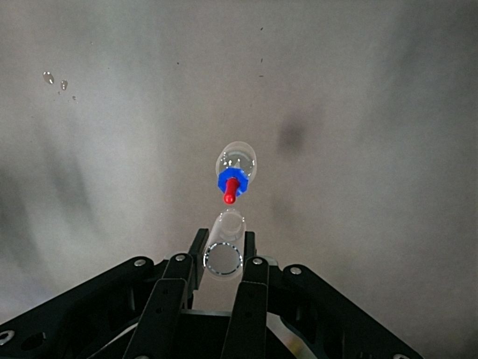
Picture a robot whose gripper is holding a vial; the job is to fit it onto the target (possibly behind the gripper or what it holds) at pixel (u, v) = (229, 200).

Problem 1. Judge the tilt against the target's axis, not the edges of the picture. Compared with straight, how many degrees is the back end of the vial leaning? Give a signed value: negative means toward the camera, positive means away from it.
-13°
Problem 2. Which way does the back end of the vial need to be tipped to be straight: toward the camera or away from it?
The back end needs to be tipped away from the camera.
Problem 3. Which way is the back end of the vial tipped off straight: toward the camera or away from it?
The back end is tipped toward the camera.
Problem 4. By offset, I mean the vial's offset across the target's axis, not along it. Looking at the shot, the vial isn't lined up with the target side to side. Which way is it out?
Right
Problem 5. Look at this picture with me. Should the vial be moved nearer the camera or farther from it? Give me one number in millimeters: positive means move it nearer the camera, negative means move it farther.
+3.6 mm
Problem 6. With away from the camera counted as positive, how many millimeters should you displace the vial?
-3.6 mm
